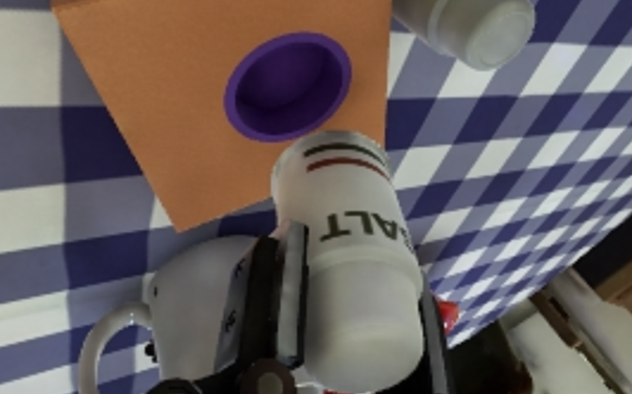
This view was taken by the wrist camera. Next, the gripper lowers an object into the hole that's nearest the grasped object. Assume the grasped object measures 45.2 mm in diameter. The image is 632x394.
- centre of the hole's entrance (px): (291,91)
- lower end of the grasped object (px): (331,179)
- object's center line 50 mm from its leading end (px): (353,292)
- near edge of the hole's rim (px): (268,51)
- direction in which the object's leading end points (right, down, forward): [-0.12, -0.51, 0.85]
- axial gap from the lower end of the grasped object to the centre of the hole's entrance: 37.8 mm
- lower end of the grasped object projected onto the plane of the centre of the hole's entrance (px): (295,116)
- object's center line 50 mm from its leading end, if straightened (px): (401,299)
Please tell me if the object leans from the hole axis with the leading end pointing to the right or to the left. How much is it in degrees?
right, 12°
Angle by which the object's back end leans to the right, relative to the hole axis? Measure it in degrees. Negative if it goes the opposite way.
-12
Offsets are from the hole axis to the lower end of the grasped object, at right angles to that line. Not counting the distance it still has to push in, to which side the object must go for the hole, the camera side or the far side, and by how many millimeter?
To the camera side, 13.4 mm.
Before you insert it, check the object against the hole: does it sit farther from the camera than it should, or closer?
Farther
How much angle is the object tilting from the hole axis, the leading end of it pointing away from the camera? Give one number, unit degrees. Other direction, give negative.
18
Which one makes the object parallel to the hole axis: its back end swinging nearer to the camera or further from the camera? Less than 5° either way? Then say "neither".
further
